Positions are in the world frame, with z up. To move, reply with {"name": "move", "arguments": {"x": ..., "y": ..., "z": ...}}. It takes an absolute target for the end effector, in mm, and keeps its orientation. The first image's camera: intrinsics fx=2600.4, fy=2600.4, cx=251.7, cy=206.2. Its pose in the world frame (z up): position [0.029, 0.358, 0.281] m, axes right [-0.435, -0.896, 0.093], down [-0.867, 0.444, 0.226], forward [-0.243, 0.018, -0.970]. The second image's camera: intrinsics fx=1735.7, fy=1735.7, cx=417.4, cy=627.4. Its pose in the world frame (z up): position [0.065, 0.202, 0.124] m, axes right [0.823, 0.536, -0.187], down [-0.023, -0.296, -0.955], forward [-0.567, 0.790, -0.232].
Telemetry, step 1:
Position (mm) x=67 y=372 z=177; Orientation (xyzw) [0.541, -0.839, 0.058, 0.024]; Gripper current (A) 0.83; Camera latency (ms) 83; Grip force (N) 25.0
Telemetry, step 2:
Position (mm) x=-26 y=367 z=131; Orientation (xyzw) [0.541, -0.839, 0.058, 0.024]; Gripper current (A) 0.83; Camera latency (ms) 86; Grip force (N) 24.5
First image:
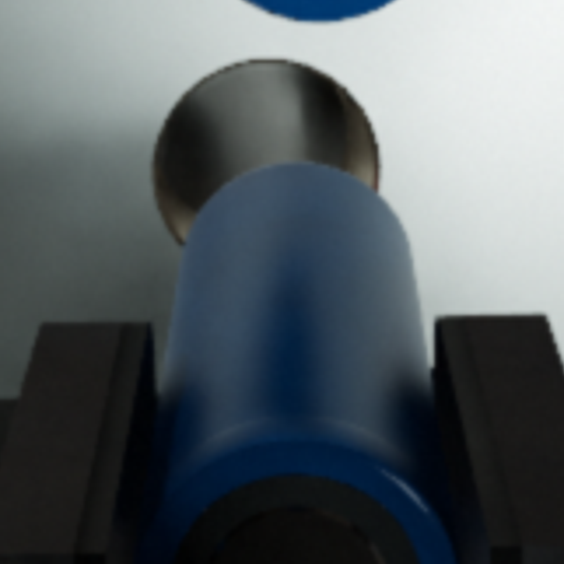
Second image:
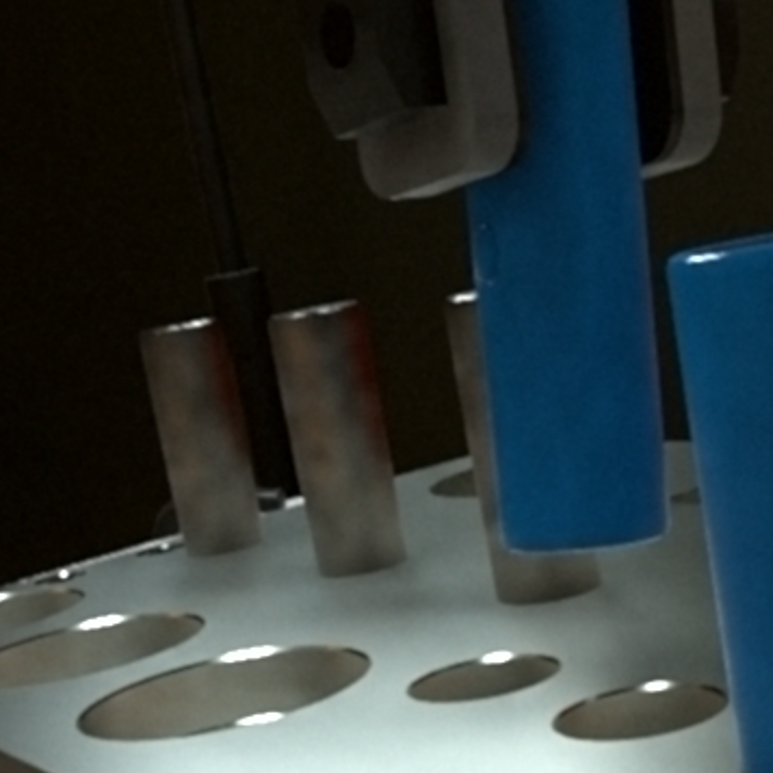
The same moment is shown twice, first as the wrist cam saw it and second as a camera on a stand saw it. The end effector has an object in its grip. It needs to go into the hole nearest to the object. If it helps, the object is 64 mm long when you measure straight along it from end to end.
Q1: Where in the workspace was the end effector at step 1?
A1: x=67 y=372 z=177

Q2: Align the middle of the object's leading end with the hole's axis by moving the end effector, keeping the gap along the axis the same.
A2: {"name": "move", "arguments": {"x": -22, "y": 366, "z": 131}}

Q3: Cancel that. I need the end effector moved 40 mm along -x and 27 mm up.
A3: {"name": "move", "arguments": {"x": -66, "y": 367, "z": 158}}
